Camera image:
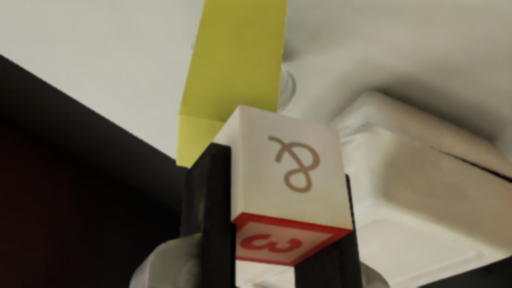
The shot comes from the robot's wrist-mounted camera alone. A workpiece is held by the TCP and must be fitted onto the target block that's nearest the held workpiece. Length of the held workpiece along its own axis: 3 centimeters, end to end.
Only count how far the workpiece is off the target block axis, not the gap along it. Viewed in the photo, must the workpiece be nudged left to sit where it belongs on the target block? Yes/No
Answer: Yes

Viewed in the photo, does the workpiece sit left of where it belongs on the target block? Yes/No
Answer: No

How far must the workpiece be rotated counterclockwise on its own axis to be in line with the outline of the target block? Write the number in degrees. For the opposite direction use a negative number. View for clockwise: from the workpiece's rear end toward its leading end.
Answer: 17

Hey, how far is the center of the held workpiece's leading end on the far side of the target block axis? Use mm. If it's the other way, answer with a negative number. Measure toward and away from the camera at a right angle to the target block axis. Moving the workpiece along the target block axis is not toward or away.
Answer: -13

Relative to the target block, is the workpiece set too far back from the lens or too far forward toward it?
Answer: Too far forward toward the lens, 13 mm.

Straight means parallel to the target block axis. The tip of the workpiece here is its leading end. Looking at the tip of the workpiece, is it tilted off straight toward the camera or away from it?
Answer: Toward

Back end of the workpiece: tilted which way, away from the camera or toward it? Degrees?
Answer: Away from the camera, 2°

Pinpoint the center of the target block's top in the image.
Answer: (222, 149)

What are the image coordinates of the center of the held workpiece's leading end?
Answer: (266, 143)

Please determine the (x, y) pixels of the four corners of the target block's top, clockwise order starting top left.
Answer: (177, 113), (276, 131), (260, 179), (175, 165)

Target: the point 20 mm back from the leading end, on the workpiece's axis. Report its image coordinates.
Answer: (269, 207)

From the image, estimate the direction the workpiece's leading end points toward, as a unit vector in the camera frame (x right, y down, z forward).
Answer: [-0.03, -0.85, 0.52]

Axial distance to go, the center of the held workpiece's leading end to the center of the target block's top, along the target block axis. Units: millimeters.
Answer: 4 mm

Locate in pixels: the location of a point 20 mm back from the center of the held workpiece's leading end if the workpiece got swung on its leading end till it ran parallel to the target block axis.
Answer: (259, 206)

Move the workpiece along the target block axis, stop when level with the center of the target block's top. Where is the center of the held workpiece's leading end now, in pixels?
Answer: (267, 131)

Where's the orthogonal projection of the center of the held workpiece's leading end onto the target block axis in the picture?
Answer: (220, 161)
